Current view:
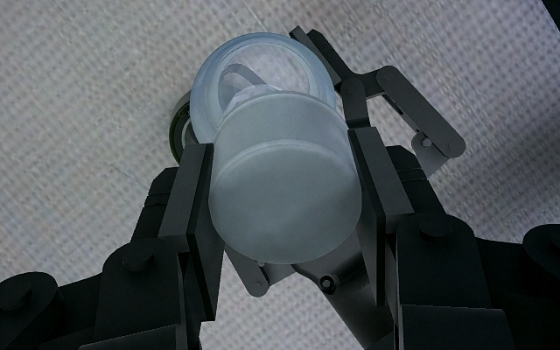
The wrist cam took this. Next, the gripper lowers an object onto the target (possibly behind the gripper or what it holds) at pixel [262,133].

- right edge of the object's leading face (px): (353, 154)
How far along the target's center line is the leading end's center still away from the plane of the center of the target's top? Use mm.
Hard to tell from nearly end-on: roughly 17 to 34 mm. A side view would help.
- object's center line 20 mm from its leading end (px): (285, 205)
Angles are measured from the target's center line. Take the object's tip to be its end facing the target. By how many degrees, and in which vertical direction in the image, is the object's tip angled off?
20° up
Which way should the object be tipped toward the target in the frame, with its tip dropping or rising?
dropping
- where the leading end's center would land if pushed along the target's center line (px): (279, 134)
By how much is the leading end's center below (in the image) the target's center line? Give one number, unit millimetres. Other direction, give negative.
0.0
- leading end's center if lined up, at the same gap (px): (261, 154)
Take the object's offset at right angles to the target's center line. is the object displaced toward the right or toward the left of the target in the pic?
toward the right
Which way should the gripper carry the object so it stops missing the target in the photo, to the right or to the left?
It should carry it to the left.
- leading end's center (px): (282, 155)
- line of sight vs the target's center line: 9 degrees
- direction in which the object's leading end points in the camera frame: [-0.03, -0.56, 0.83]
